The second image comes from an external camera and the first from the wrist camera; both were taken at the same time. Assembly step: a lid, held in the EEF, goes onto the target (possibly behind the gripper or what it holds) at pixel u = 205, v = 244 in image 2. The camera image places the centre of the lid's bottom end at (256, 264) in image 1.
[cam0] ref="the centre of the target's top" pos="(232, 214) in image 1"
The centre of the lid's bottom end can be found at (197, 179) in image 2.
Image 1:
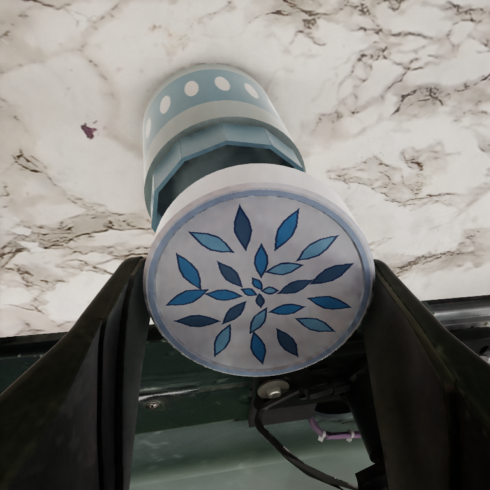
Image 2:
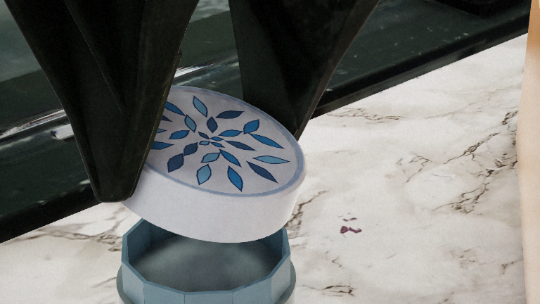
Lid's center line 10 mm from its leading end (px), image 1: (258, 281)
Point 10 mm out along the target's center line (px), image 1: (237, 232)
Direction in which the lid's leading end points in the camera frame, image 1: [-0.02, -0.47, 0.88]
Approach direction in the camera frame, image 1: [-0.19, -0.65, 0.73]
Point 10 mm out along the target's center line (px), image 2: (205, 218)
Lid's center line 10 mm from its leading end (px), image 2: (205, 153)
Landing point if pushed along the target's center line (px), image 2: (199, 248)
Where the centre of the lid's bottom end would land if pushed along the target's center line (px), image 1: (241, 212)
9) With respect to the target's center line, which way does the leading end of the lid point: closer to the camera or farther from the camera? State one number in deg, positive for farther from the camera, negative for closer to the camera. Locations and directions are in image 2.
4
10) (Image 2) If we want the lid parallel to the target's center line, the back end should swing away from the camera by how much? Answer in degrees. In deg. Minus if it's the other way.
4
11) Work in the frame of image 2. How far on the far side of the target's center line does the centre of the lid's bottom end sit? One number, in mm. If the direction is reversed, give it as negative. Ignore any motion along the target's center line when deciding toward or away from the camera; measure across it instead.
-2
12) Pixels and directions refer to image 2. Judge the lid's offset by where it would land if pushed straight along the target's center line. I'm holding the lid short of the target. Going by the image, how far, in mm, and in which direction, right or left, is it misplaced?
2 mm, left
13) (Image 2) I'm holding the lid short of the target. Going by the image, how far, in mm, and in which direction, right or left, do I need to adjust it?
2 mm, right
